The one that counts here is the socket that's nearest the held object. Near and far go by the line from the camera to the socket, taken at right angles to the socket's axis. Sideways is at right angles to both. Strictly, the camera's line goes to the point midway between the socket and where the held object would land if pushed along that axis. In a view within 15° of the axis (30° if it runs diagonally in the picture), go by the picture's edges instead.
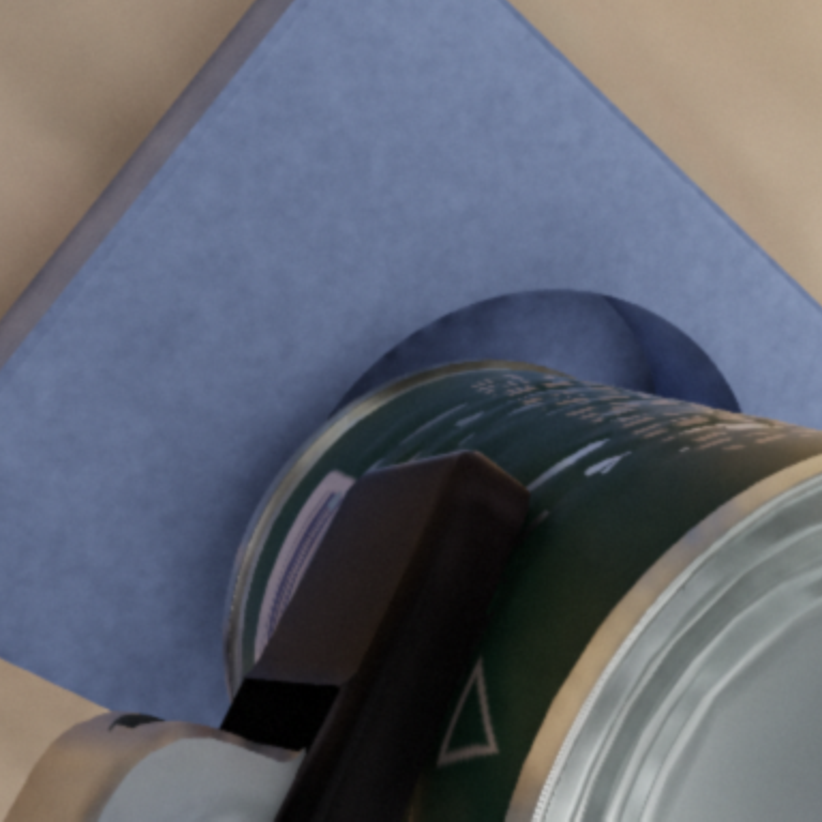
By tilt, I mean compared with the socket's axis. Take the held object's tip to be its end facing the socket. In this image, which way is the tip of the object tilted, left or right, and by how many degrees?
Left, 11 degrees

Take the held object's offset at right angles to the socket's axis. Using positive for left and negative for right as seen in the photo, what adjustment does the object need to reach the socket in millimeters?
-12.9 mm

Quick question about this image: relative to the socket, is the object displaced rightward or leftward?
It's displaced leftward.

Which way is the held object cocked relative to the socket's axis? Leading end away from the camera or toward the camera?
Away
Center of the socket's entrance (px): (538, 535)
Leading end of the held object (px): (474, 604)
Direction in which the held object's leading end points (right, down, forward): [-0.50, -0.09, 0.86]
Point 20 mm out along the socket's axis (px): (592, 595)
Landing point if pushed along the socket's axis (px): (458, 580)
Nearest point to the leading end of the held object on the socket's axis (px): (558, 557)
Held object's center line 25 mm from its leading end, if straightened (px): (539, 699)
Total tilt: 11°
